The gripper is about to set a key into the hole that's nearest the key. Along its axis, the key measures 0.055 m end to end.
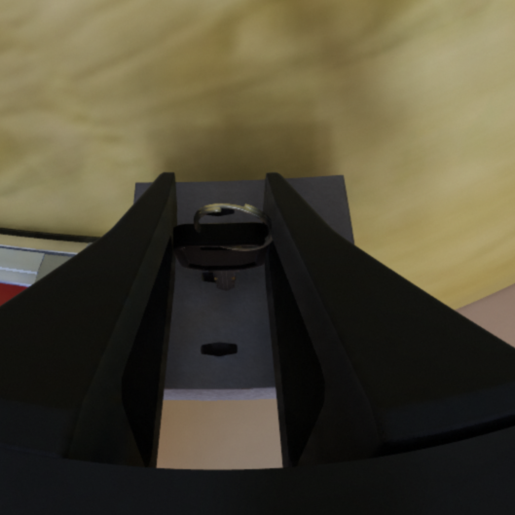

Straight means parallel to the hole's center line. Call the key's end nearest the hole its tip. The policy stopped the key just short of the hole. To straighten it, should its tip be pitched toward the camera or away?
Its tip should be pitched toward the camera.

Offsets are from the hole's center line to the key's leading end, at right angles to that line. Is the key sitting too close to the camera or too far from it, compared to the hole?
Too close

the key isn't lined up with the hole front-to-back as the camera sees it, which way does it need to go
back, away from the camera

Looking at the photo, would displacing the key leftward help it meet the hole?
Yes

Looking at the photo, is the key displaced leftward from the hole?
No
